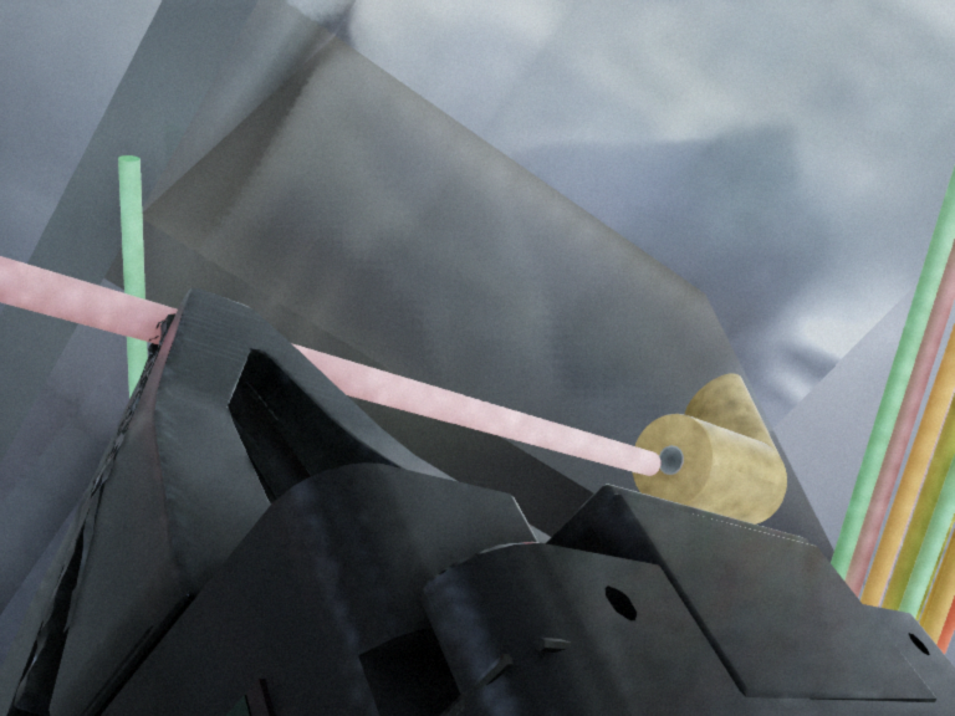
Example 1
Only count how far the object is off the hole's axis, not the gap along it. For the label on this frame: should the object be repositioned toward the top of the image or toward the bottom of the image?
Top
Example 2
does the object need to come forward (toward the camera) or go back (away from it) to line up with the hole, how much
back, 1.6 mm
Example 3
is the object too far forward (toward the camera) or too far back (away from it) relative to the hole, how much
too far forward, 1.6 mm
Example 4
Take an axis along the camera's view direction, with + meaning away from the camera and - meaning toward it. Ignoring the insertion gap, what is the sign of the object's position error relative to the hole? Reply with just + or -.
-
